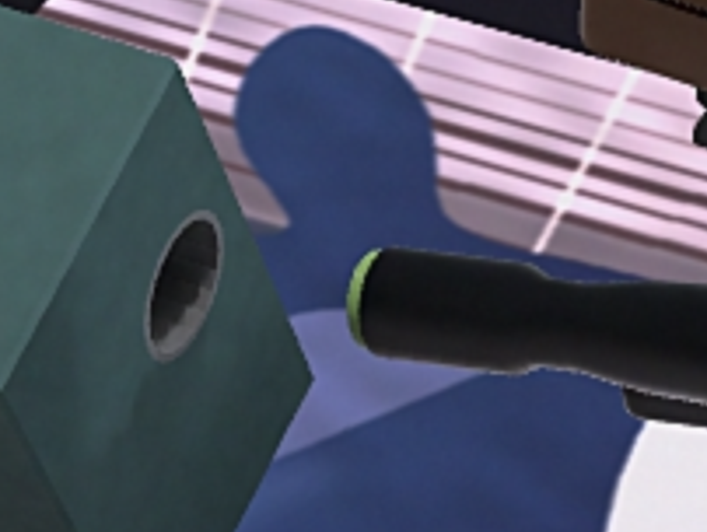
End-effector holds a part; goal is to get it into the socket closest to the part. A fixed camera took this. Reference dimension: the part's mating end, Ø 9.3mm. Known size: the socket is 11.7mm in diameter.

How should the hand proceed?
Swing the part's back end 9 deg down in the image and 9 deg farther from the camera, pivoting on its leading end. Shift the part 4 mm down in the image and 5 mm closer to the camera. Then push it straight in.

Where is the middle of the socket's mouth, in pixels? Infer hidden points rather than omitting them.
(184, 286)

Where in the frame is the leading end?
(373, 300)

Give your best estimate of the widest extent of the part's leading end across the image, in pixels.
111

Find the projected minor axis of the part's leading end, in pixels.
56

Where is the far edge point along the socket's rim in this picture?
(211, 294)

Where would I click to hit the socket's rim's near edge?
(156, 277)

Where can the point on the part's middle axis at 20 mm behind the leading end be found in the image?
(581, 327)

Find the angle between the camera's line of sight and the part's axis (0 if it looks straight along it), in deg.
59

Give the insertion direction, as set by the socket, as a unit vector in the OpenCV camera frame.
[-0.88, -0.27, 0.38]

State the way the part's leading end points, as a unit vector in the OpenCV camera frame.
[-0.85, -0.10, 0.51]

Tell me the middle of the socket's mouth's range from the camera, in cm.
46.0 cm

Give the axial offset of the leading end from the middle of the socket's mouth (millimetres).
15

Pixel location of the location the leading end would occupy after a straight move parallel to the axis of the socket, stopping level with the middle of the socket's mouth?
(220, 251)
